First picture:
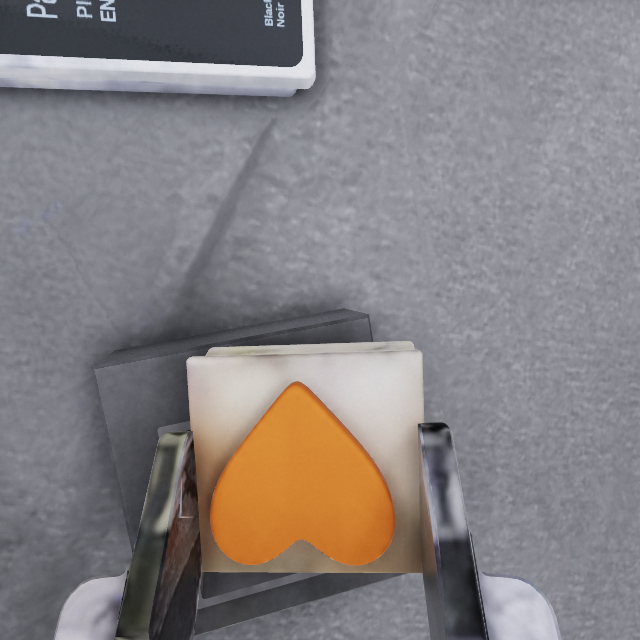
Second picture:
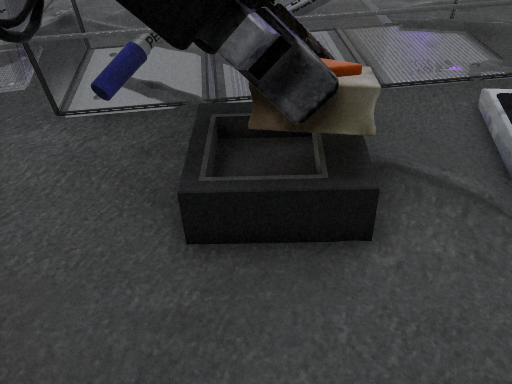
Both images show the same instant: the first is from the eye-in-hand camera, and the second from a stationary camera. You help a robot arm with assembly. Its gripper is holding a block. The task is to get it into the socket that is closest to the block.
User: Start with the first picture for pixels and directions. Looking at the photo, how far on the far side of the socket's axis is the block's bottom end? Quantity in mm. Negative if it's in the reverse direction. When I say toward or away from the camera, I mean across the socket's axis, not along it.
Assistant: -19.5
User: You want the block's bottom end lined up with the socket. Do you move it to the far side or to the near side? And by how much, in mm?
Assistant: 19.5 mm to the far side
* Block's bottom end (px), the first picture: (314, 438)
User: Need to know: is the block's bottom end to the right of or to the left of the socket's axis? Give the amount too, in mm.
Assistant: 14.8 mm right
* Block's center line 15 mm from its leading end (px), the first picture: (308, 460)
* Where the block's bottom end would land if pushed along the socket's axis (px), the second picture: (311, 155)
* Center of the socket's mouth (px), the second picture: (263, 142)
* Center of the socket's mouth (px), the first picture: (276, 496)
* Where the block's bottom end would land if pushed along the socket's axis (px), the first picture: (301, 416)
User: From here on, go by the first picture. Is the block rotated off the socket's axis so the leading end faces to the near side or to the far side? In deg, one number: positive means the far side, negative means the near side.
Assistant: 6
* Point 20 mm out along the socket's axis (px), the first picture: (285, 531)
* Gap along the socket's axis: 19.4 mm
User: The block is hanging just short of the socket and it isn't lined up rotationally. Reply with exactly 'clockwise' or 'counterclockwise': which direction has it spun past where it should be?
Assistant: clockwise
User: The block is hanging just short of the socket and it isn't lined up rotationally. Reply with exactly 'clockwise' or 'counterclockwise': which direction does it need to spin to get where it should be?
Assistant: counterclockwise
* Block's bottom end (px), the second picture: (312, 117)
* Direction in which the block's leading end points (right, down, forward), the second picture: [-0.02, 0.92, 0.39]
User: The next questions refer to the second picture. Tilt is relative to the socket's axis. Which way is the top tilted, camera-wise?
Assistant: Away from the camera.
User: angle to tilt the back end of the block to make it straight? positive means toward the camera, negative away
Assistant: +16°
